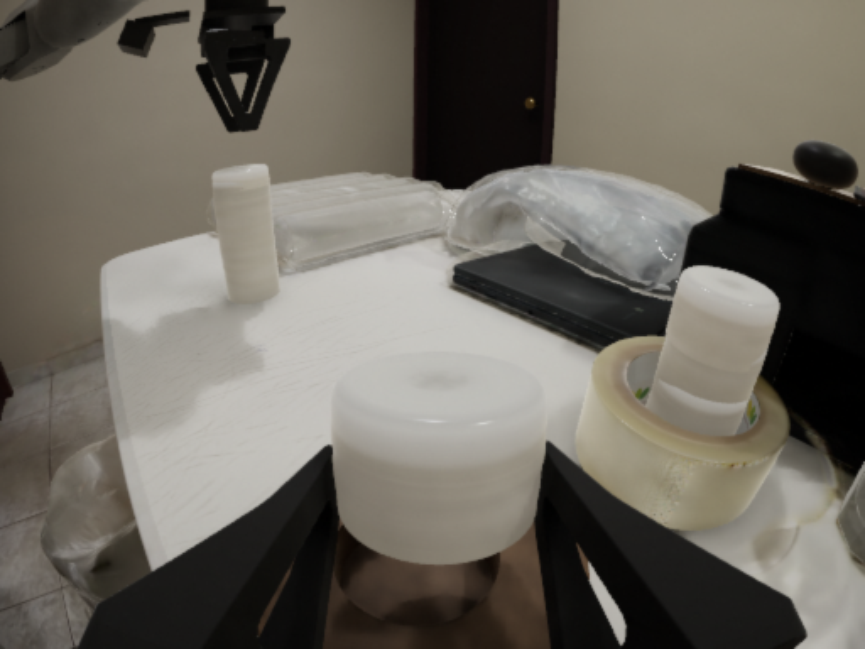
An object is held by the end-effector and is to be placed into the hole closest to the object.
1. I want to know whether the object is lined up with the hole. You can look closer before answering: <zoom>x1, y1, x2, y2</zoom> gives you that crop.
<zoom>260, 209, 700, 649</zoom>
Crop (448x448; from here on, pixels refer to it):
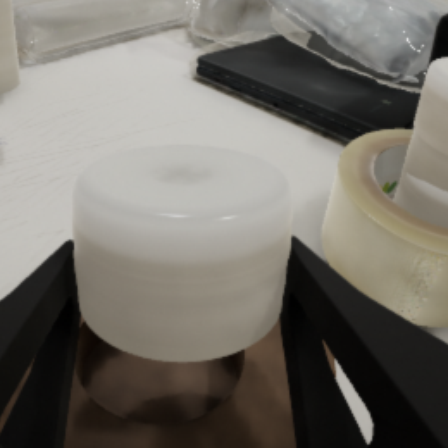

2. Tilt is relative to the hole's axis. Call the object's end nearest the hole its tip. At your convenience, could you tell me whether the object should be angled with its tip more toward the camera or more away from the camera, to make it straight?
Away

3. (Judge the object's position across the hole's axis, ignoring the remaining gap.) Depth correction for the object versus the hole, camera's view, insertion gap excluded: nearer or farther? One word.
farther
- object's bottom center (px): (180, 293)
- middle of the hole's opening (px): (158, 349)
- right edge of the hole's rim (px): (244, 347)
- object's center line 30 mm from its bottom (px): (182, 190)
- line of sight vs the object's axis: 55°
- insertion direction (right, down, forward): [-0.02, 0.89, 0.45]
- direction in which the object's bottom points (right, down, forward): [-0.01, 0.98, 0.22]
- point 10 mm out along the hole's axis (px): (158, 331)
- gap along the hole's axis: 33.3 mm
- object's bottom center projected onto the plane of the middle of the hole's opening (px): (178, 359)
